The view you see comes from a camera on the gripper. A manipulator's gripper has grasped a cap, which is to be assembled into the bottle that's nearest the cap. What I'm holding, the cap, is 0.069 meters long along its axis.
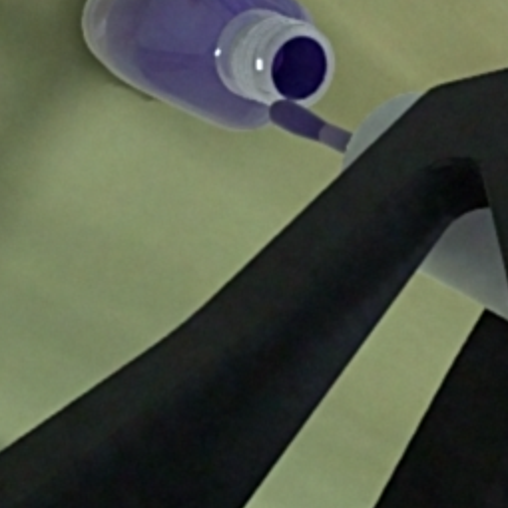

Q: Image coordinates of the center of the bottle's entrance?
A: (300, 68)

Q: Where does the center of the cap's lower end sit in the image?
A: (277, 110)

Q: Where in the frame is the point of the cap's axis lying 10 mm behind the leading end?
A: (317, 129)

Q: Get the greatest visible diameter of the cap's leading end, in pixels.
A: 30 px

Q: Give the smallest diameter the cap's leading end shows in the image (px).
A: 25 px

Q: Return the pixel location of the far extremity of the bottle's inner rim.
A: (325, 78)

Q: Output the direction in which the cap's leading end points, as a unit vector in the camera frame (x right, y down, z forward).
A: [-0.53, -0.16, 0.83]

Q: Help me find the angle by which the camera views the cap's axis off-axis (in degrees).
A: 32.8°

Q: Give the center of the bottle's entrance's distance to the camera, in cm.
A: 12.9 cm

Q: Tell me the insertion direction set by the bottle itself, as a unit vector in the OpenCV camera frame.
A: [-0.53, -0.14, 0.83]

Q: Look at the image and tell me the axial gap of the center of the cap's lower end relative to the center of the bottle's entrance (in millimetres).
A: 6.0 mm

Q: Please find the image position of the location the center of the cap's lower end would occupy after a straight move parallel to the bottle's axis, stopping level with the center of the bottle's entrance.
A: (255, 101)

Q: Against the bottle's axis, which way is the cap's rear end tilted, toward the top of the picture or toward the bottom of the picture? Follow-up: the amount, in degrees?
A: Down, 1.0°

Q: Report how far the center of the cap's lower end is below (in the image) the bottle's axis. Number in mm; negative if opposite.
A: 6.5

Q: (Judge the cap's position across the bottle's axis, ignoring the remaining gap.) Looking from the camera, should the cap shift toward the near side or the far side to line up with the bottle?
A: Far side

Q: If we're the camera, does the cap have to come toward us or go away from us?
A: away from us
